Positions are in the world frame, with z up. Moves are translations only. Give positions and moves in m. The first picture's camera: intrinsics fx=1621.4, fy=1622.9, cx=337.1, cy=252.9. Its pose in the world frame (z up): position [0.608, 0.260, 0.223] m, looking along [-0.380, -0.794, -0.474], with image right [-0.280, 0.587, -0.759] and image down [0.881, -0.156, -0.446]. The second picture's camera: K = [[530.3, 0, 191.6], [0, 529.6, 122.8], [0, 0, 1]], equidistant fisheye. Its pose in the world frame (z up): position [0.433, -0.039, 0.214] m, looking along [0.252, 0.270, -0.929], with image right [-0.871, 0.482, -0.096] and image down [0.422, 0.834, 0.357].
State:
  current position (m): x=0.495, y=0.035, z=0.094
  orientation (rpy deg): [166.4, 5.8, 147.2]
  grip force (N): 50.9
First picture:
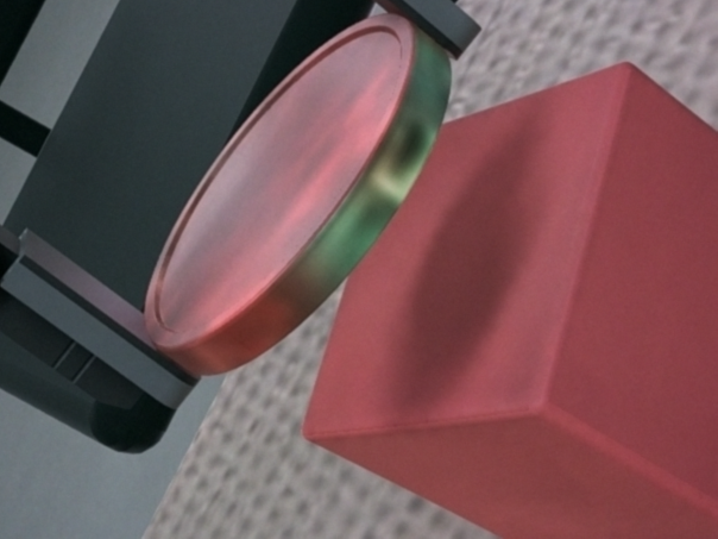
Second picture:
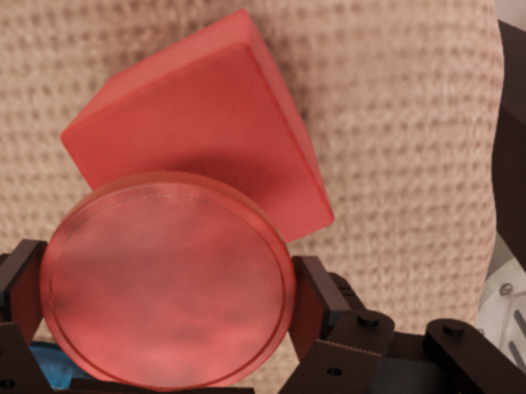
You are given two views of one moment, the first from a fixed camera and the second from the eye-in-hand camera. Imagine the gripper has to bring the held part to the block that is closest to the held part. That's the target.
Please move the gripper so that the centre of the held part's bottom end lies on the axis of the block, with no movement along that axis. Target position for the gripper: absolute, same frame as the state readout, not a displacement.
x=0.484, y=0.025, z=0.094
